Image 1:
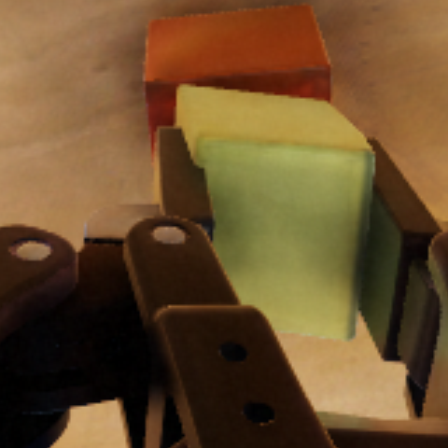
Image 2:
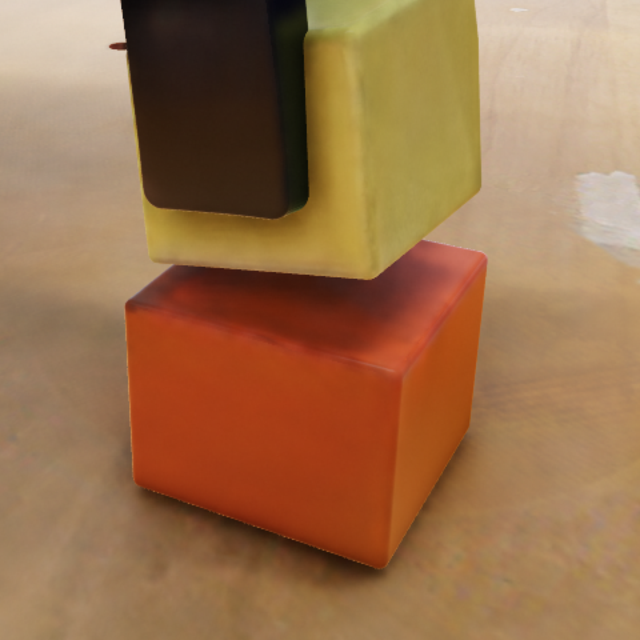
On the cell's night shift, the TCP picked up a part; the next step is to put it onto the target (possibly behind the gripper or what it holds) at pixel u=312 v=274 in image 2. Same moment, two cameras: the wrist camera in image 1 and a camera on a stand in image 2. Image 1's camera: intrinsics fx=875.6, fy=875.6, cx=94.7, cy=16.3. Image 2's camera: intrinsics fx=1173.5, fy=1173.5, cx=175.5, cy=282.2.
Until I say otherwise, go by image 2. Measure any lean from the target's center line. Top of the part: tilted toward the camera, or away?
Away
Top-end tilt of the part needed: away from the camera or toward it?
The top end needs tilting 4° toward the camera.
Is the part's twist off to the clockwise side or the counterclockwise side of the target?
clockwise
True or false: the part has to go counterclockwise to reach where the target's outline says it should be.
True.
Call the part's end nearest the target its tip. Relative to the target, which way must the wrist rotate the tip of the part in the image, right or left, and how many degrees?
Left, 12 degrees
